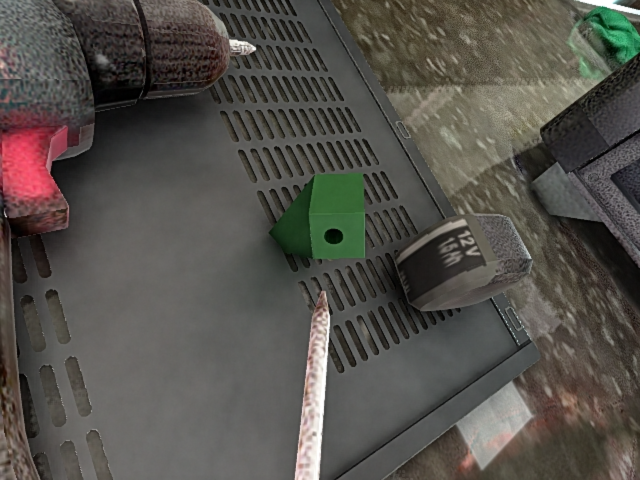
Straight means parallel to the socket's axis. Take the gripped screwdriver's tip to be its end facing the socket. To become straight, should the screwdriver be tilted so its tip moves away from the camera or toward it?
It should be tilted so its tip moves away from the camera.
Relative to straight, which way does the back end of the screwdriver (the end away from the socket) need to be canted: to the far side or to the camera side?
Camera side
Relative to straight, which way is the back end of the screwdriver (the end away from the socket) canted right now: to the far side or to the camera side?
Far side
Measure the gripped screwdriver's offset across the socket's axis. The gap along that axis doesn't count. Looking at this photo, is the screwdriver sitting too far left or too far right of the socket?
It's sitting too far left.
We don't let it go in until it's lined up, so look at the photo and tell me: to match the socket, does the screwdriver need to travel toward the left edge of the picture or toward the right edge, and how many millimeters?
Toward the right edge, 1.9 mm
